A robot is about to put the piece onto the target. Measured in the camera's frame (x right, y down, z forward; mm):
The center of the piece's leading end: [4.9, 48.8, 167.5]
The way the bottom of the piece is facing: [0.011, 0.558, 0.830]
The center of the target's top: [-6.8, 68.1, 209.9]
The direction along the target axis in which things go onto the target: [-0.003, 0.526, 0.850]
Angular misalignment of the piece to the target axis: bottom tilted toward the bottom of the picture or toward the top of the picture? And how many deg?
2 degrees down
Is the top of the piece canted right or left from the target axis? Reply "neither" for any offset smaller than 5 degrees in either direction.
neither
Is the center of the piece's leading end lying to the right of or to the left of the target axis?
Right
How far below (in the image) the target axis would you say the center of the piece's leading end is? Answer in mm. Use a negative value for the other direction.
6
